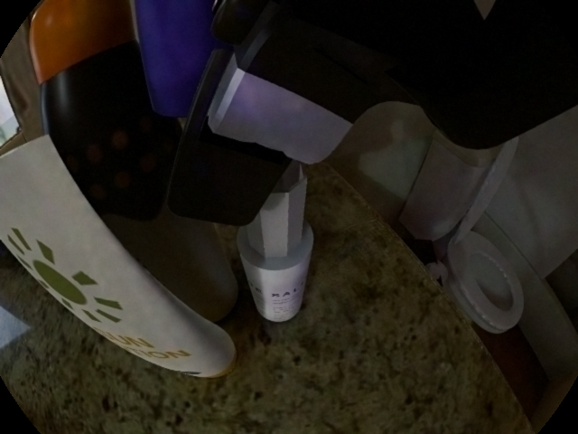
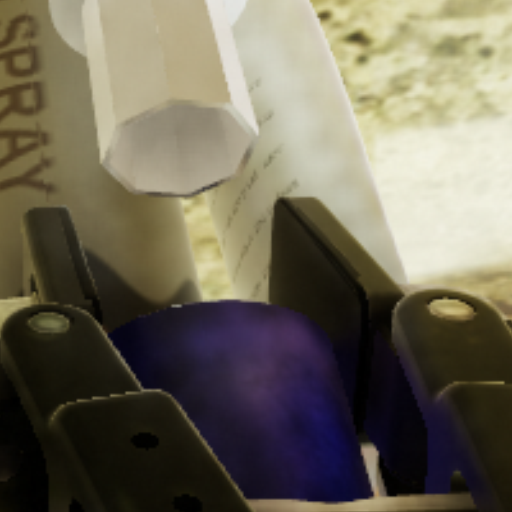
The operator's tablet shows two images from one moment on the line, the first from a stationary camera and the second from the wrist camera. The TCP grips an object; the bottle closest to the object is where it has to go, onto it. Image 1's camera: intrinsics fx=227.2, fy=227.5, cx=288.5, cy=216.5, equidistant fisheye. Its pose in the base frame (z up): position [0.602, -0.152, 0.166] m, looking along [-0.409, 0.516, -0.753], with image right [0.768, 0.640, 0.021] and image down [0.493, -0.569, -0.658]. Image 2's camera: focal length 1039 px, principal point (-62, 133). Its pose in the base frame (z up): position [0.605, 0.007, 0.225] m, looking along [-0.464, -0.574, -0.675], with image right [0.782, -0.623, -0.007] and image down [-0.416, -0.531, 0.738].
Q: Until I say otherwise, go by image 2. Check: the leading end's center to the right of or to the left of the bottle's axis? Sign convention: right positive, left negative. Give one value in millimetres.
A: -2.5

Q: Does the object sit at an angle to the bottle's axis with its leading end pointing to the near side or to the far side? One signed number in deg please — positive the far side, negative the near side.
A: 0.4

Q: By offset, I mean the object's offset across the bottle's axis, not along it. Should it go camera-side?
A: Yes.

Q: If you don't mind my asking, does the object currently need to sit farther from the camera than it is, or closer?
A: closer
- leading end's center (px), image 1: (219, 89)
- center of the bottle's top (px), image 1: (272, 170)
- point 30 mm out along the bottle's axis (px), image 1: (269, 81)
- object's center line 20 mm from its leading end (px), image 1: (213, 13)
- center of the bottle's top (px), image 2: (179, 151)
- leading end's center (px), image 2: (203, 367)
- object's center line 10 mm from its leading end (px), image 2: (216, 432)
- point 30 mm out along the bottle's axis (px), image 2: (213, 321)
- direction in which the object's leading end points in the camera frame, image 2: [-0.01, -0.73, 0.68]
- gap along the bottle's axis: 29.5 mm
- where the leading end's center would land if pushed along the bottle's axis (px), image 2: (173, 204)
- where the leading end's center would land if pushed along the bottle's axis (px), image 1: (233, 177)
